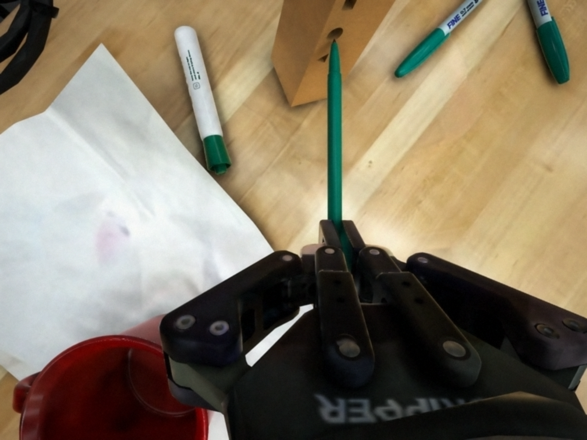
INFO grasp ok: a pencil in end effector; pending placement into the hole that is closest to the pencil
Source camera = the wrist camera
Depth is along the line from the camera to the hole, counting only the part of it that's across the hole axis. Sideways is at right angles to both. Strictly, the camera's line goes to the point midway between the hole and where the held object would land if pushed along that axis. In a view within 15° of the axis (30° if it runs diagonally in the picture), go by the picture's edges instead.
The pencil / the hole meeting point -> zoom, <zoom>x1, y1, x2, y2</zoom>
<zoom>310, 10, 410, 110</zoom>
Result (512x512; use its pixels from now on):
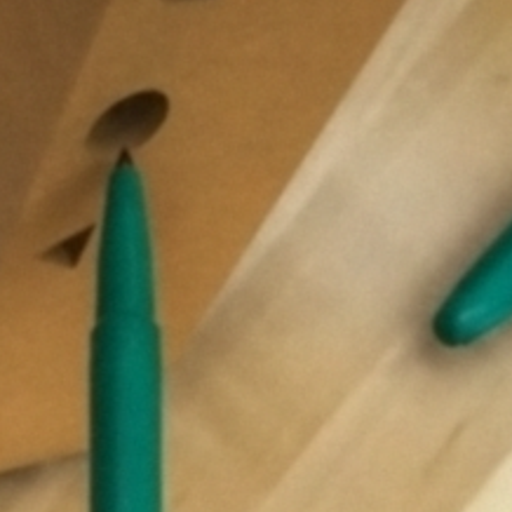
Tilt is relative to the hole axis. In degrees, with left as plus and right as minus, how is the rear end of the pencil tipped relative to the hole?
+21°
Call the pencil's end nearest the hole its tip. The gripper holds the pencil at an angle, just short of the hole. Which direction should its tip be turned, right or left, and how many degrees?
Left, 21 degrees
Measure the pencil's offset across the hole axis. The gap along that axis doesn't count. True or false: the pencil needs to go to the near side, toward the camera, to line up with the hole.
True
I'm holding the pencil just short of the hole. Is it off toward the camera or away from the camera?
It's off away from the camera.
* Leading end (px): (124, 147)
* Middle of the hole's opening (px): (127, 126)
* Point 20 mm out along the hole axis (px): (194, 284)
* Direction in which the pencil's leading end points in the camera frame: [0.00, -1.00, 0.03]
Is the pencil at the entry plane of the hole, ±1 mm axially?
Yes
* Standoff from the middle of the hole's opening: 0.2 mm
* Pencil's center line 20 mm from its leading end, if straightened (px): (191, 303)
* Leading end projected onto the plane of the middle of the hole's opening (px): (123, 146)
